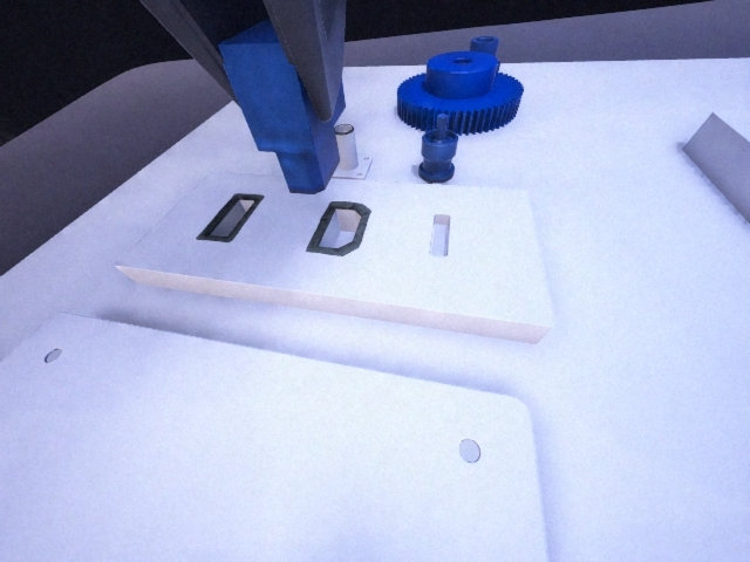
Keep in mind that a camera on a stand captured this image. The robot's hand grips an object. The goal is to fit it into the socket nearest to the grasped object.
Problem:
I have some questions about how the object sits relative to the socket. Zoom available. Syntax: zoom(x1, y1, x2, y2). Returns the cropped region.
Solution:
zoom(140, 0, 460, 320)
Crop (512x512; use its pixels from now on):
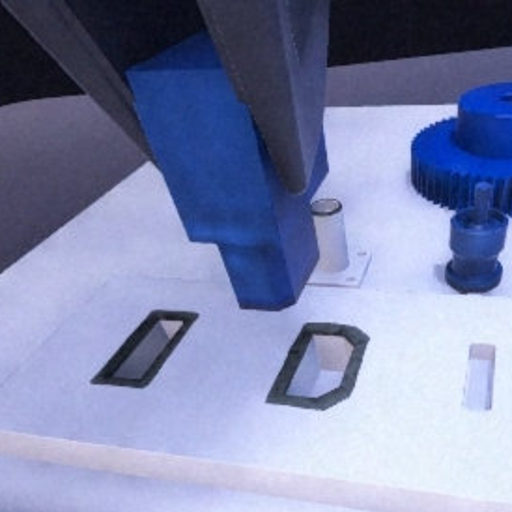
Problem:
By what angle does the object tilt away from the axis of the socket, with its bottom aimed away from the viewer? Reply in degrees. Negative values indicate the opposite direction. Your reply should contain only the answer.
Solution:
1
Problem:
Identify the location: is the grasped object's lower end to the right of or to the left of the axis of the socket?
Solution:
left
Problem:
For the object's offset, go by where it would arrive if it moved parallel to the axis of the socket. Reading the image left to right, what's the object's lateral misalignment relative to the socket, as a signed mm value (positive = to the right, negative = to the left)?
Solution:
-3.0 mm
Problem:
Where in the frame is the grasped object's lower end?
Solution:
x=284, y=277
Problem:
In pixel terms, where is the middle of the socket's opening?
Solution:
x=322, y=362
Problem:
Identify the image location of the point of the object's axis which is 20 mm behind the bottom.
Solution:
x=244, y=120
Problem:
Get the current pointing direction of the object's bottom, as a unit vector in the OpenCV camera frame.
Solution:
[0.06, 0.60, 0.80]
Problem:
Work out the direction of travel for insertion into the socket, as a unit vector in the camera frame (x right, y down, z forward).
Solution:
[0.07, 0.61, 0.79]
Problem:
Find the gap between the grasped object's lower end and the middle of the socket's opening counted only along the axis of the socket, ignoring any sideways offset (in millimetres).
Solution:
17.9 mm
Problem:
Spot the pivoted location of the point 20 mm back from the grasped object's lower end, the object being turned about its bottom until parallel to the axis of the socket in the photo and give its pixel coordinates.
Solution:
x=243, y=119
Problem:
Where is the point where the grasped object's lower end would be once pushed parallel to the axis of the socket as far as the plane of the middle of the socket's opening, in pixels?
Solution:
x=307, y=366
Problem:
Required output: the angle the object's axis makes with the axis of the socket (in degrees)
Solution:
1 degree
